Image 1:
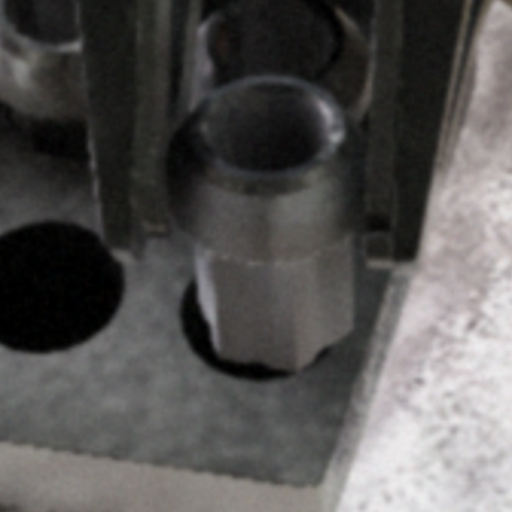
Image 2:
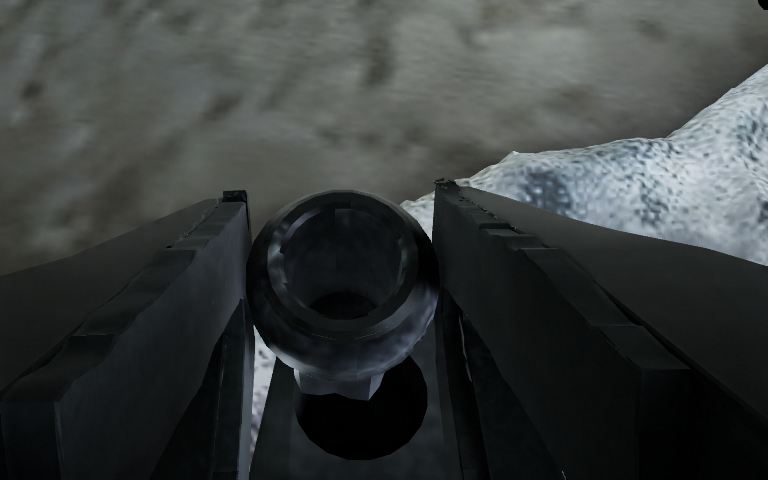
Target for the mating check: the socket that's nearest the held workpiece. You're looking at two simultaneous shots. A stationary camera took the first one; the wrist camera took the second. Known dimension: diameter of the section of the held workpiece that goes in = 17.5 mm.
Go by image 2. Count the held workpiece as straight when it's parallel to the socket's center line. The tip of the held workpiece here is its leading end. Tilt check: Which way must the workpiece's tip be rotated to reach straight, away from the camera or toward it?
The tip must be rotated 10° toward the camera.
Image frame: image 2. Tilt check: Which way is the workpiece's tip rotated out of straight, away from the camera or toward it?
The tip is rotated 10° away from the camera.
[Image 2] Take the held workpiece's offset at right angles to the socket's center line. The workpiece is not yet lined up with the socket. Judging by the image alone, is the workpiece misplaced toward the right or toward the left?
Toward the left
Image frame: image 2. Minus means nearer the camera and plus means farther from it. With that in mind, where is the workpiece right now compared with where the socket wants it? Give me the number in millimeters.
+5 mm
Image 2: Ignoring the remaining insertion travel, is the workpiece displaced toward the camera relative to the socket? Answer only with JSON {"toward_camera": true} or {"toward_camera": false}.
{"toward_camera": false}
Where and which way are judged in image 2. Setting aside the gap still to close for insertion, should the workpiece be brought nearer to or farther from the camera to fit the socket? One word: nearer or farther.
nearer
